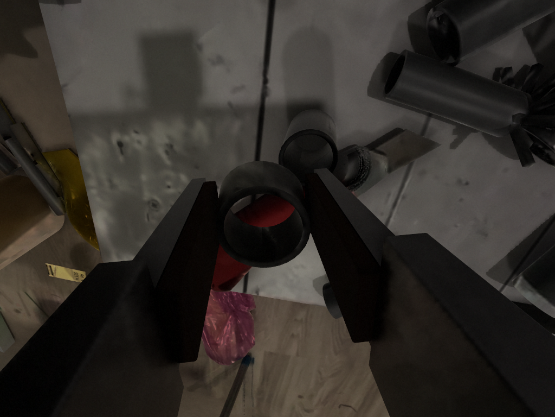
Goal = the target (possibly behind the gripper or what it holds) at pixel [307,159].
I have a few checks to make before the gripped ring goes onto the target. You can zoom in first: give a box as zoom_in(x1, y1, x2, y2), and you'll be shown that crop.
zoom_in(190, 110, 410, 330)
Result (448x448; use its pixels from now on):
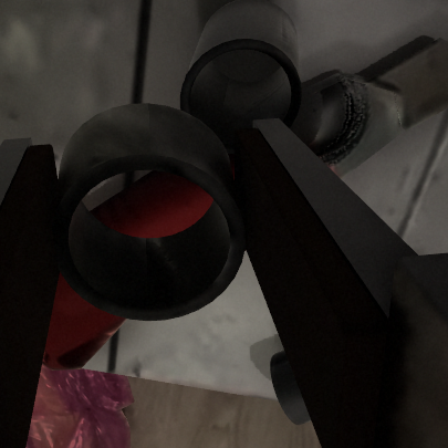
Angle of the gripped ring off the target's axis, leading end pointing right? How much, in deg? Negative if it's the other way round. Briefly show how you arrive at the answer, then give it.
Leading end at x=147, y=178
10 mm back along its center line: x=149, y=211
If it were straight, that would be at x=136, y=210
The difference has a component of 12.8 px right
At about 7.09 px/mm, that's 12.8 / 7.09 = 1.8 mm
Its tail end leans asin(1.8 / 10) = 10° that way, so its leading end points left
=> -10
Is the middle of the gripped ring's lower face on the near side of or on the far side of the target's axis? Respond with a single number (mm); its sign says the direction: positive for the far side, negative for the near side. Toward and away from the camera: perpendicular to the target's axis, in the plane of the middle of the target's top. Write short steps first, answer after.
Leading end at x=147, y=178, target at x=240, y=100
Gap along the axis ≈ 36.7 mm
Pushed straight on, it lands at x=173, y=97
Its miss has a component of 9.5 px to the far side
Scale that way ≈ 4.56 px/mm
Offset = 9.5 / 4.56 = 2.1 mm
=> 2.1
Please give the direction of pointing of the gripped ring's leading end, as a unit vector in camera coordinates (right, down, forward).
[-0.08, -0.50, 0.86]
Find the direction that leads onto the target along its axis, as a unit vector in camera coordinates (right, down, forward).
[0.10, -0.49, 0.86]
